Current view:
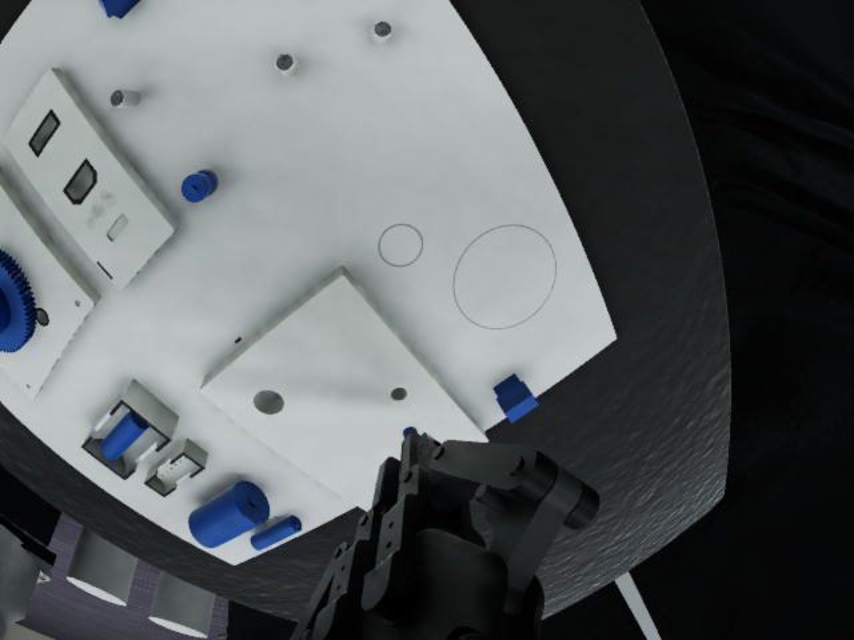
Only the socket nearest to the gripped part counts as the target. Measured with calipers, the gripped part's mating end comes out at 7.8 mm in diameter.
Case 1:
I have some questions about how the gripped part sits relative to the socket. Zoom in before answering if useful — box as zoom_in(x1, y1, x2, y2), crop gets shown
zoom_in(340, 350, 480, 490)
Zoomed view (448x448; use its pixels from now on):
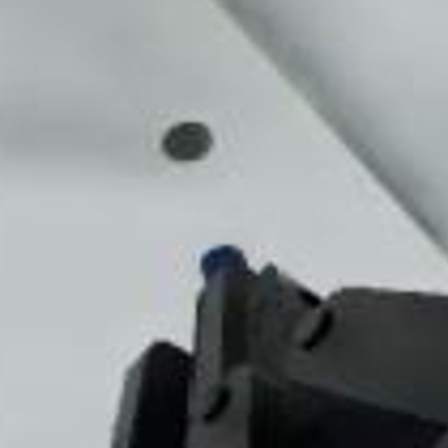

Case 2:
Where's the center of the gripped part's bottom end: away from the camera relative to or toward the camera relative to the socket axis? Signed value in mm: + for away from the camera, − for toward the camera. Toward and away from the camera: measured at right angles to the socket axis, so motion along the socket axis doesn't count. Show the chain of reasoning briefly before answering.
Leading end at (222, 260), socket at (188, 143)
Gap along the axis ≈ 20.0 mm
Pushed straight in, it lands at (200, 183)
Its miss has a component of 42.7 px away from the camera
Scale that way ≈ 4.28 px/mm
Offset = 42.7 / 4.28 = 10.0 mm
=> 10.0

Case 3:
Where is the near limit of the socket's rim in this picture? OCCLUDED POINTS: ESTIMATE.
(182, 124)

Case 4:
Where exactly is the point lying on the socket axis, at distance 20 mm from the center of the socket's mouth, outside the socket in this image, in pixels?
(208, 219)
